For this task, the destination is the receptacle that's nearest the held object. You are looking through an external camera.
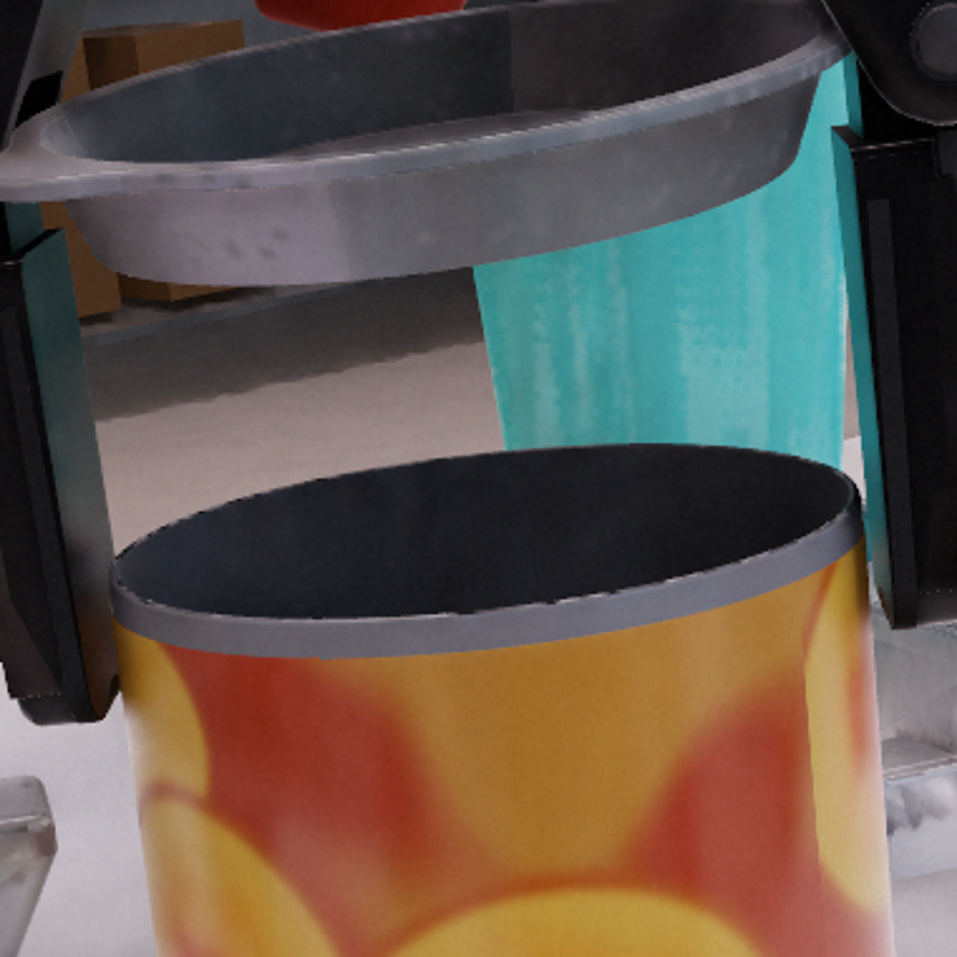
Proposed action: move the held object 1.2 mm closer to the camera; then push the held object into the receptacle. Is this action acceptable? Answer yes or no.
No. That move goes the wrong way. Swing the held object's tail end 5° farther from the camera, pivoting on its leading end. Move the held object 1.2 mm farther from the camera. Then guide it straight in.
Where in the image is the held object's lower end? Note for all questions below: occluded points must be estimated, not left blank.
[442, 195]
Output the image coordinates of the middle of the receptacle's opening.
[480, 524]
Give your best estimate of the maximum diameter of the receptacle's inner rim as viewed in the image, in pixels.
736
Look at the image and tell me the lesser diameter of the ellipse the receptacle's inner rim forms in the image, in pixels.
154
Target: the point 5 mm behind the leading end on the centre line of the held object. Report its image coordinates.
[434, 130]
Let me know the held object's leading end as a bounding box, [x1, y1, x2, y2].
[89, 117, 803, 288]
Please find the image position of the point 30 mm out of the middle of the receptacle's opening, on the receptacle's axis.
[442, 145]
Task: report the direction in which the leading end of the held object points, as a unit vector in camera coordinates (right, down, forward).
[0.14, 0.87, 0.47]
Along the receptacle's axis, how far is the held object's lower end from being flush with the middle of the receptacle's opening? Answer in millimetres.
26.3 mm
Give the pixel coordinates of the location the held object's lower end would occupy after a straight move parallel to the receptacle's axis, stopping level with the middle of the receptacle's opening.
[476, 527]
